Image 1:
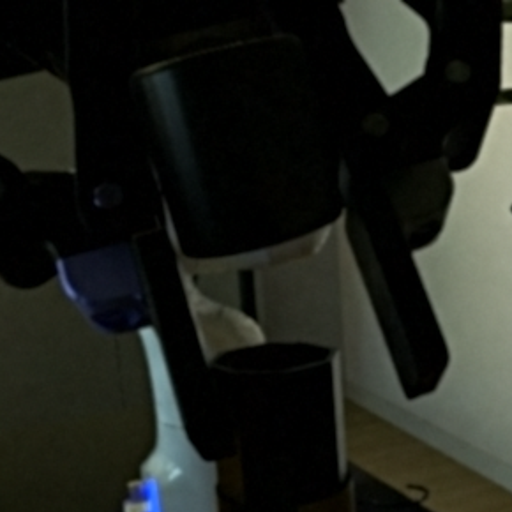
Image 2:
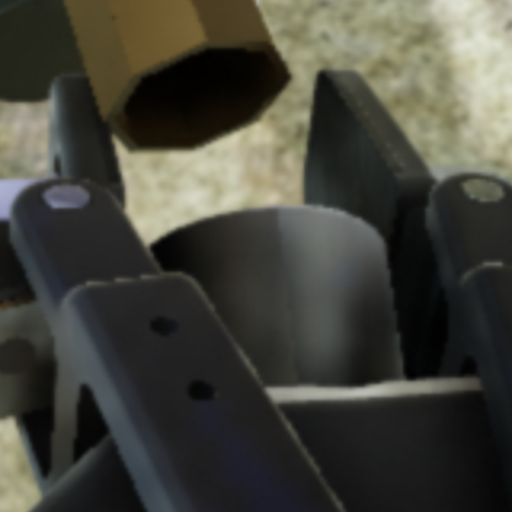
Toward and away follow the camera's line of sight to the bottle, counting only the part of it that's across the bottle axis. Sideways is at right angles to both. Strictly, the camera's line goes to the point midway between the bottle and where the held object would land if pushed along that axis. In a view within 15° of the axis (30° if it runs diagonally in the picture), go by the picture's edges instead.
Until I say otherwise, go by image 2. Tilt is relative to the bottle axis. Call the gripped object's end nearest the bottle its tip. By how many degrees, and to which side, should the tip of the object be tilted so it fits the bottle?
12° to the left
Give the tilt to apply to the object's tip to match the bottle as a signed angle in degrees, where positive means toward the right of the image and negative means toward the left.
-12°
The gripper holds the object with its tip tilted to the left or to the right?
The tip is tilted to the right.
